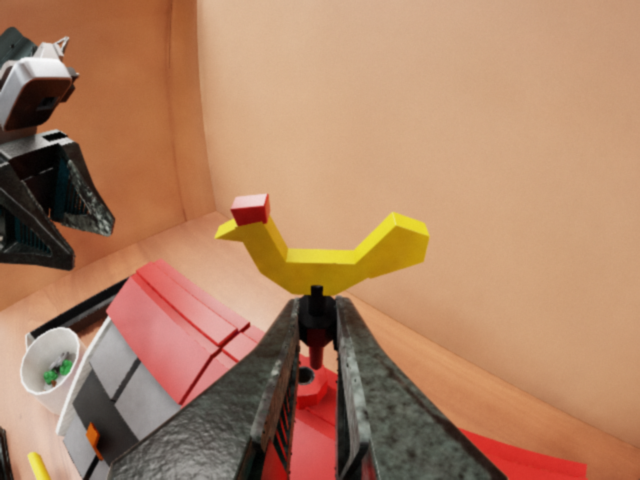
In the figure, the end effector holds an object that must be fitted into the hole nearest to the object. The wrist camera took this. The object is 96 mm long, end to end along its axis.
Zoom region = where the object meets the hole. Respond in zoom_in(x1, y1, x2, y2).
zoom_in(260, 300, 360, 400)
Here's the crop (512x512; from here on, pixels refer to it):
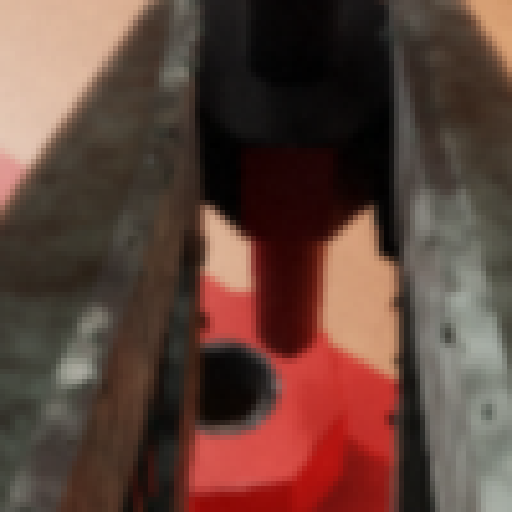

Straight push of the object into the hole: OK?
Not yet. Swing the object's tail end 11° to the far side, pivoting on its leading end. Move the object 6.1 mm left and 2.0 mm to the near side. Then slide it straight in.
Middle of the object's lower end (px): (286, 348)
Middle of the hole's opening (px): (222, 387)
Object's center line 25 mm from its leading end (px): (288, 240)
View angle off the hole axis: 30°
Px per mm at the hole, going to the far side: 8.9
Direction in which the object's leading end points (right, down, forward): [-0.02, 0.72, 0.69]
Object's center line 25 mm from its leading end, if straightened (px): (288, 190)
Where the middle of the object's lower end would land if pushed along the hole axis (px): (286, 368)
